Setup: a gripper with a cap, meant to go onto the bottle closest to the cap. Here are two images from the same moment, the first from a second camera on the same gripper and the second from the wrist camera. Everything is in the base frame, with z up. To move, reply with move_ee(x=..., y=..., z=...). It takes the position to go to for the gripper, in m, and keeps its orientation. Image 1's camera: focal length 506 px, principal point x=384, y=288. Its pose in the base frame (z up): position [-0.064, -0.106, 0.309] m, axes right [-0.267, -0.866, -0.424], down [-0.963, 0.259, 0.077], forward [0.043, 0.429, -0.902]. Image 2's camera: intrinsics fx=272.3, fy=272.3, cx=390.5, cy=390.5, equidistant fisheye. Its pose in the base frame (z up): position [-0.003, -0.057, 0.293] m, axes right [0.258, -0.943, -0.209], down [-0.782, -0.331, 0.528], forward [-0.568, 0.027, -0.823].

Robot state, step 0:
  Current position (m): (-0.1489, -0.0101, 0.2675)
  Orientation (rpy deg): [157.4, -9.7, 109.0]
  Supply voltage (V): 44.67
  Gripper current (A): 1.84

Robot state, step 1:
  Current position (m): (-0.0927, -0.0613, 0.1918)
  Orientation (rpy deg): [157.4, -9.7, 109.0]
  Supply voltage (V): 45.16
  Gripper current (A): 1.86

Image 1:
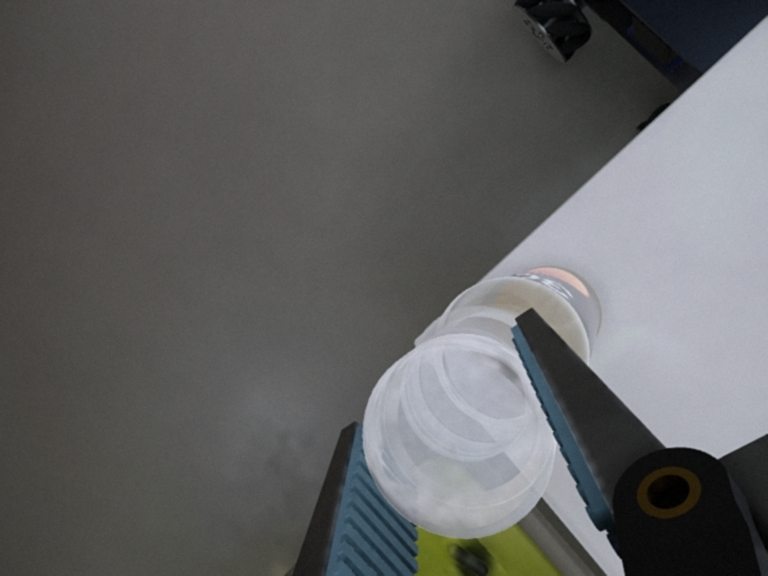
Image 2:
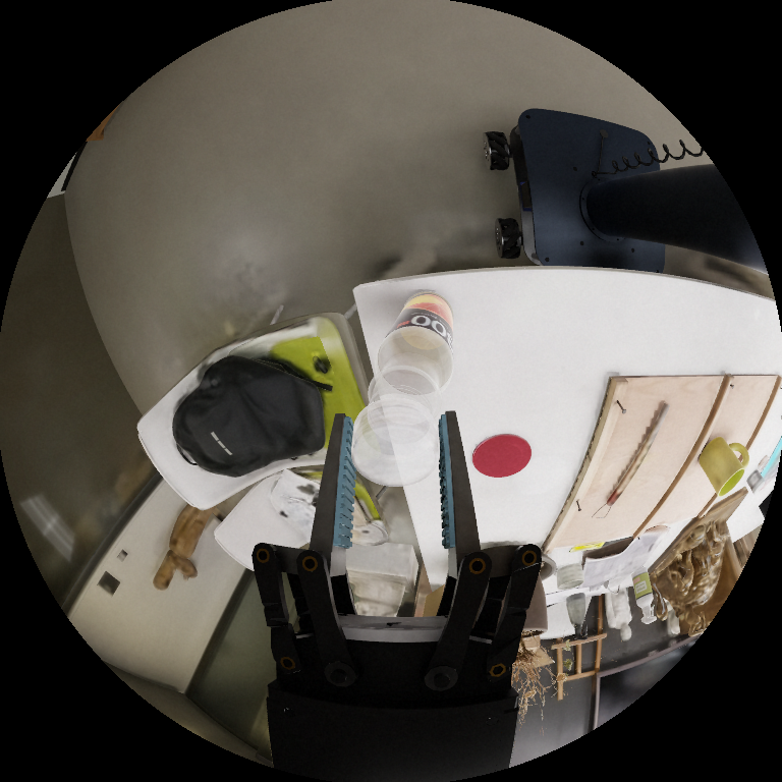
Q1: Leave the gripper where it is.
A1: move_ee(x=-0.0927, y=-0.0613, z=0.1918)

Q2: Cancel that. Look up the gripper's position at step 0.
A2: (-0.1489, -0.0101, 0.2675)

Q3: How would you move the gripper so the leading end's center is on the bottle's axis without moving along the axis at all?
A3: move_ee(x=-0.0877, y=-0.0604, z=0.1918)
